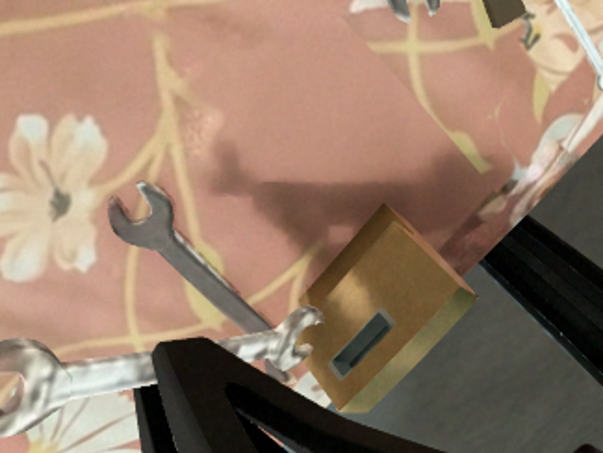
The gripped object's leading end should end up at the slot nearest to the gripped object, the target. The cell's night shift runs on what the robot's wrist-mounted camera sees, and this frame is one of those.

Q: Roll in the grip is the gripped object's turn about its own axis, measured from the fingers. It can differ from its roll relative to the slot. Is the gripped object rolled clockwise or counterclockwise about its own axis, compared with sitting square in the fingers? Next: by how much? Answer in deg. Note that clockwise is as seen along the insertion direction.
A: 17° counterclockwise
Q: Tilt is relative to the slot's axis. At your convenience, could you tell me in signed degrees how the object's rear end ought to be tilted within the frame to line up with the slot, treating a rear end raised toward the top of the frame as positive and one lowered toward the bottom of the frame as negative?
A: +14°
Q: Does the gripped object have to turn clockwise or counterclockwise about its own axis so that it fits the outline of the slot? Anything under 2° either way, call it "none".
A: clockwise
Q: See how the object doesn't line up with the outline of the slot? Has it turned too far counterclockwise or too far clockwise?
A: counterclockwise
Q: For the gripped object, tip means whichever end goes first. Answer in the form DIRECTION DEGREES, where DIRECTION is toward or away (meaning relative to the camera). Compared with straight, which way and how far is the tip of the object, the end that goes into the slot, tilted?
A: away 6
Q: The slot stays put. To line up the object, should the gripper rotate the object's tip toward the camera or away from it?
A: Rotate the tip 6° toward the camera.
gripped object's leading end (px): (315, 334)
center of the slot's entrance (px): (361, 344)
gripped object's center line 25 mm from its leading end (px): (262, 345)
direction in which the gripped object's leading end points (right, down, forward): [0.53, 0.10, 0.84]
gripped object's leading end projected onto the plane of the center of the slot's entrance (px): (359, 344)
